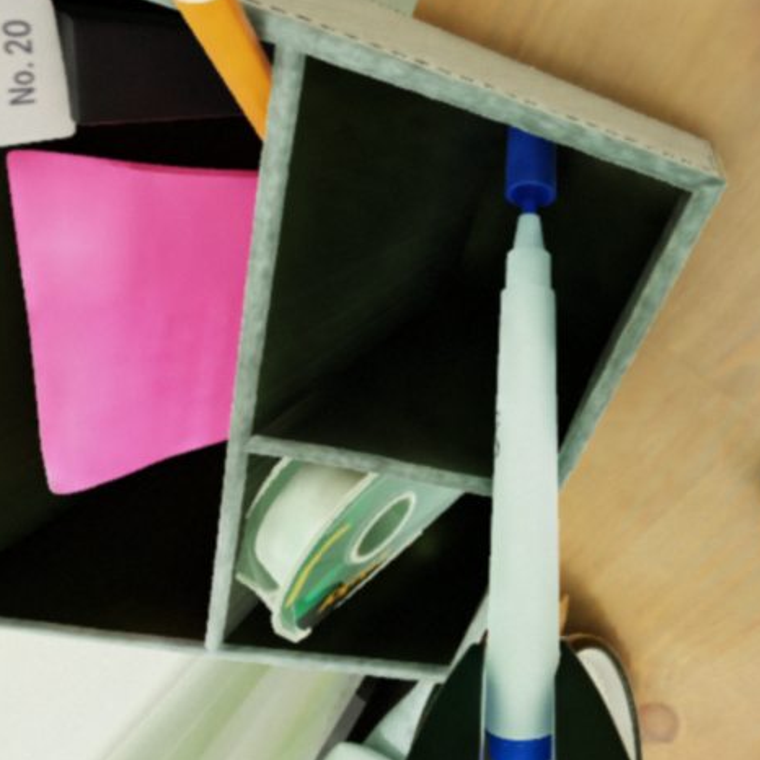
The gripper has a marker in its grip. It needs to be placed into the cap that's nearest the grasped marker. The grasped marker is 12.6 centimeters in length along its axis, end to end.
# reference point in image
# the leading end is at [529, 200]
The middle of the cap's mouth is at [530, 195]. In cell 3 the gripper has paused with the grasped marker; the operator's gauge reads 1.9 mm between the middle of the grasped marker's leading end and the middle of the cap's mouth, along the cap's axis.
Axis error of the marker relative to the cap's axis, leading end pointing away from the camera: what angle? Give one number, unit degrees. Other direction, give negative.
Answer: 1

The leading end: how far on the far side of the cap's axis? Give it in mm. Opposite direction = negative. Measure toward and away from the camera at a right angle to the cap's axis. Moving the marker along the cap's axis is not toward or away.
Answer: -0.3

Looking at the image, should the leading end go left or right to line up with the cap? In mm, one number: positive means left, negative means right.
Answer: -0.3

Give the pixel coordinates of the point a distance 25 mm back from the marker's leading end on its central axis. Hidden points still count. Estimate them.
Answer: [528, 279]

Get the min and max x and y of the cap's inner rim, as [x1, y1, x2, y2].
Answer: [509, 184, 551, 205]

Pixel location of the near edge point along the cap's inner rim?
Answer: [530, 184]

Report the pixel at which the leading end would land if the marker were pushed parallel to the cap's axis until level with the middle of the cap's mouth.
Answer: [529, 195]
